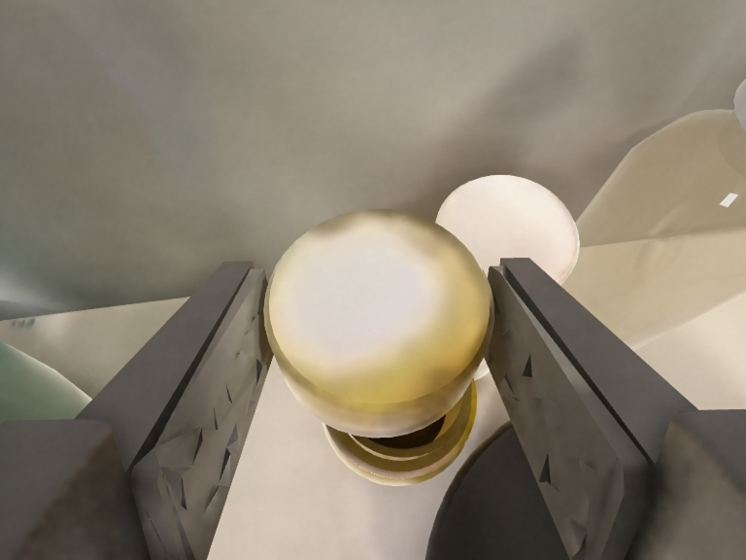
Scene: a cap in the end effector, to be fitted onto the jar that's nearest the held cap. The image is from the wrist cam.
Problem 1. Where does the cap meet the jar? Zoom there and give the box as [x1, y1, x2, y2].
[230, 110, 580, 460]
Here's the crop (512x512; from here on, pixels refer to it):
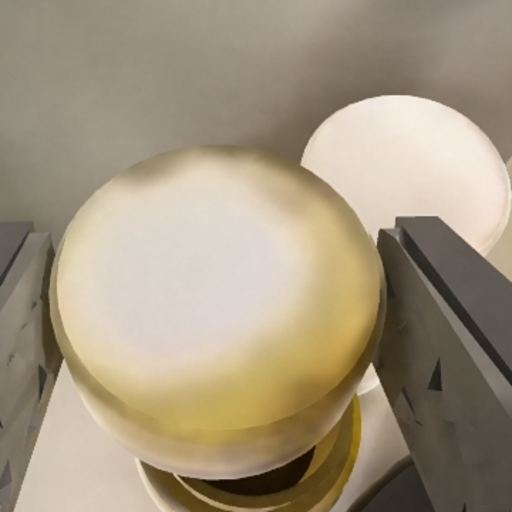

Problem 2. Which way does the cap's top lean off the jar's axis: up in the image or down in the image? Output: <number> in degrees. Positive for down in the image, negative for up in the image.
-6

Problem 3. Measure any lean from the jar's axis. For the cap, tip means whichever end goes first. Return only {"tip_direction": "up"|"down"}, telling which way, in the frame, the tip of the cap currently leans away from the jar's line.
{"tip_direction": "down"}

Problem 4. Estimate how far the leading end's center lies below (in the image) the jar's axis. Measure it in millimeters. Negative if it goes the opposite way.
-4.2

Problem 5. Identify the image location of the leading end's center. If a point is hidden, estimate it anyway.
(215, 332)

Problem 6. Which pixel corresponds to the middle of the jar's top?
(250, 398)

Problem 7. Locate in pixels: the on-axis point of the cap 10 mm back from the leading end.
(217, 291)

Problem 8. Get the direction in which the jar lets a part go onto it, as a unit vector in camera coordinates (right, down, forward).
[0.01, 0.42, 0.91]

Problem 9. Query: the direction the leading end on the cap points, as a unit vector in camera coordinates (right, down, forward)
[-0.01, 0.51, 0.86]

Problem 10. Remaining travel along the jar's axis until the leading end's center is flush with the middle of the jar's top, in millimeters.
Can't tell exactly from nearly end-on: roughly 6 to 17 mm. A side view would help.

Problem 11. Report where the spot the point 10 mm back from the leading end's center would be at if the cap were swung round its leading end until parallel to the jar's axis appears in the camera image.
(215, 300)

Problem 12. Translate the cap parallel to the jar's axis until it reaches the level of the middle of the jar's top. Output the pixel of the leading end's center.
(215, 365)
